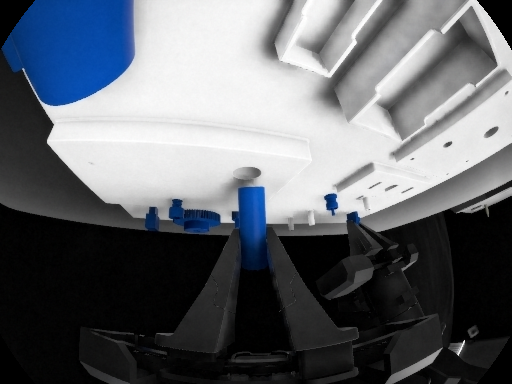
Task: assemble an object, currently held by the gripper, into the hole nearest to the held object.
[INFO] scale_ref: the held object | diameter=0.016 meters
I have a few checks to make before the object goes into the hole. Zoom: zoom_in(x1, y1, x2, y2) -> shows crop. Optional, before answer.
zoom_in(160, 140, 330, 310)
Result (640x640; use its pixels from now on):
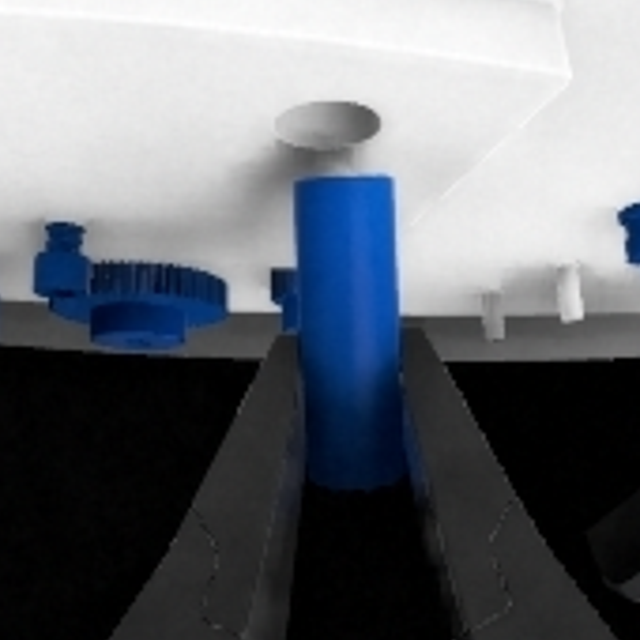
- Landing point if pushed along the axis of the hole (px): [341, 137]
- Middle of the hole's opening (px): [327, 126]
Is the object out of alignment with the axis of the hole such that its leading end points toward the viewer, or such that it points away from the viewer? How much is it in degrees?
Toward, 21°
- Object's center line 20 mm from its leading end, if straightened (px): [348, 301]
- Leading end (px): [342, 177]
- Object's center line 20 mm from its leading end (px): [348, 303]
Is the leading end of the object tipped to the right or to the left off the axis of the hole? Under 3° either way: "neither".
neither
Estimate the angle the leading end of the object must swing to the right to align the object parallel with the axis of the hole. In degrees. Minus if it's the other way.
0
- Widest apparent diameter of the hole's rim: 107 px
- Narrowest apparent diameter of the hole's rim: 48 px
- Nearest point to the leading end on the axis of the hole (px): [328, 167]
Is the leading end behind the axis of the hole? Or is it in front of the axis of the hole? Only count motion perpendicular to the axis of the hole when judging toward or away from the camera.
Behind
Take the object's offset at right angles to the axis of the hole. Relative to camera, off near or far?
Far
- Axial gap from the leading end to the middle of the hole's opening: 6.9 mm
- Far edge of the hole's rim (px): [328, 149]
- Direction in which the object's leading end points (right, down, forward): [-0.04, -1.00, 0.00]
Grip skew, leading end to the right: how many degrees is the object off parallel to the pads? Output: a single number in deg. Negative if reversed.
0
